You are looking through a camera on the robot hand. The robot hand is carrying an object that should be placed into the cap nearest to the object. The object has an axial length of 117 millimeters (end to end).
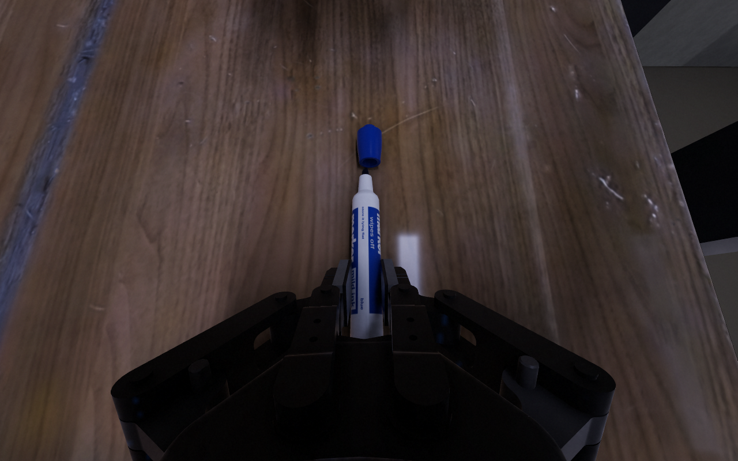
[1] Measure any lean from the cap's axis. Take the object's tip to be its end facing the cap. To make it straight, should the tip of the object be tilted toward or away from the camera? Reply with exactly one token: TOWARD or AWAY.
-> TOWARD
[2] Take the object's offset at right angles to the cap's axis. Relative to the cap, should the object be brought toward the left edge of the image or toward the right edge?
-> It should be brought toward the right edge.
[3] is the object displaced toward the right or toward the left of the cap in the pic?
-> toward the left
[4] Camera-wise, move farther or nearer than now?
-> Nearer
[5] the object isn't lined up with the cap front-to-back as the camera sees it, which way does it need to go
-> forward, toward the camera
